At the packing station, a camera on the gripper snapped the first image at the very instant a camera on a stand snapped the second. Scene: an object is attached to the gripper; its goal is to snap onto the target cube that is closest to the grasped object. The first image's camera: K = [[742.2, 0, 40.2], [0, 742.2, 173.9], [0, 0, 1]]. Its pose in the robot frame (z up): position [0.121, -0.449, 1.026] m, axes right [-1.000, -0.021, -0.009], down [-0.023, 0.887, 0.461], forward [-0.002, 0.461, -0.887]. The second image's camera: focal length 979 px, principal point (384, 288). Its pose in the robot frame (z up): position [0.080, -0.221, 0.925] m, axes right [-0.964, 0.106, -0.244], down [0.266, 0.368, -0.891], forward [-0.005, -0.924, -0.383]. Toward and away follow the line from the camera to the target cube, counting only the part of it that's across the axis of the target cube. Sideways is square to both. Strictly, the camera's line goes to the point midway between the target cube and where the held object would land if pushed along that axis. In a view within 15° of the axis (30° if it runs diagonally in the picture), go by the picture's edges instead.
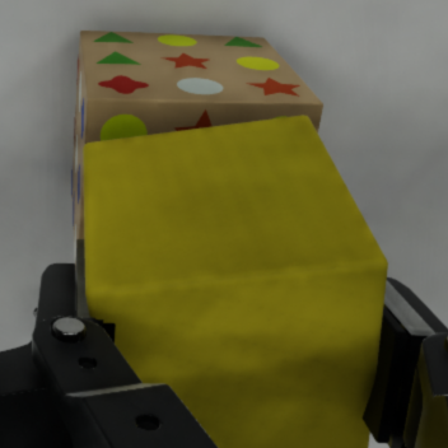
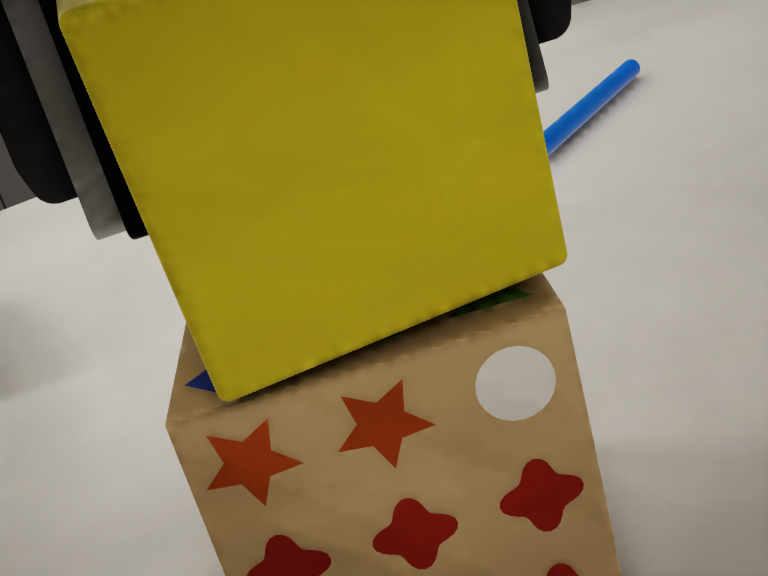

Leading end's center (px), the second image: (350, 263)
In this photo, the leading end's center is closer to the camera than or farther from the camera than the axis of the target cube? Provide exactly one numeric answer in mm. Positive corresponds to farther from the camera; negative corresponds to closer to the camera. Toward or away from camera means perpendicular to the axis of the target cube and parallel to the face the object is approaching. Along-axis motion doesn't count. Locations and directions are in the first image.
+1.0
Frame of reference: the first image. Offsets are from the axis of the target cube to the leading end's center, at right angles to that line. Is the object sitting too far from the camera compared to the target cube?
Yes
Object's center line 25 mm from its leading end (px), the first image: (215, 287)
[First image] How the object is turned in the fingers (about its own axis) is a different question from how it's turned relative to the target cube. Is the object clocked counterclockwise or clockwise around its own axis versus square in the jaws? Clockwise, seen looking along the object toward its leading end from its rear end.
Counterclockwise
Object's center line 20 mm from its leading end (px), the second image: (311, 142)
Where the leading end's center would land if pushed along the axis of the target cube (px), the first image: (196, 208)
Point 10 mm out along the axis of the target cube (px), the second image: (334, 224)
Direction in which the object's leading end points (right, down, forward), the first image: [0.04, -0.55, 0.84]
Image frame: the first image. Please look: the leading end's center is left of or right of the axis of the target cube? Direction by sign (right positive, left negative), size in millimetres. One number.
+0.4
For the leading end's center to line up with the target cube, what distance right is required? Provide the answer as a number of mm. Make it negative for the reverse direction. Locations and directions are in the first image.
-0.4
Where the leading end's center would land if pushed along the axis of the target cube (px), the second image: (356, 285)
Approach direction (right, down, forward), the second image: [0.24, 0.89, 0.38]
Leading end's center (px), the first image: (199, 216)
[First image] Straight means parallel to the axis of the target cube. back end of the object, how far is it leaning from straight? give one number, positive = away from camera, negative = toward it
+5°
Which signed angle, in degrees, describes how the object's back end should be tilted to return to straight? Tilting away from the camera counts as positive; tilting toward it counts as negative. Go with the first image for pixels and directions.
-5°
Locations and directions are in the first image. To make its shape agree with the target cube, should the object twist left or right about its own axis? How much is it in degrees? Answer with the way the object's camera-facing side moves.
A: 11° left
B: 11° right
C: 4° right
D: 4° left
B
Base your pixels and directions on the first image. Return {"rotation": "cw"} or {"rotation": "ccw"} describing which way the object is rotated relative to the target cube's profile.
{"rotation": "ccw"}
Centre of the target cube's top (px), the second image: (351, 284)
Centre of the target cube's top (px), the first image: (193, 205)
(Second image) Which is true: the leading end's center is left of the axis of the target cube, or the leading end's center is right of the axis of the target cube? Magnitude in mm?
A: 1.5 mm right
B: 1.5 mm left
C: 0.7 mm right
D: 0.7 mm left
C
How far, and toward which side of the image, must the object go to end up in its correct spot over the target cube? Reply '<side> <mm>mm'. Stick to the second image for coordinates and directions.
left 0.7mm
